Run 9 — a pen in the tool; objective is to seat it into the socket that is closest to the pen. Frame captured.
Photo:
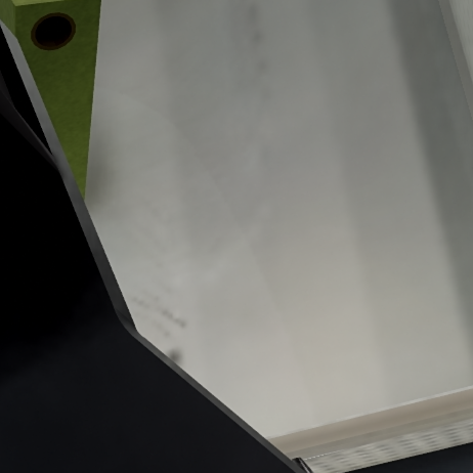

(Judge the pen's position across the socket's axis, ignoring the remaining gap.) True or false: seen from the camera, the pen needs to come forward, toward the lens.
True
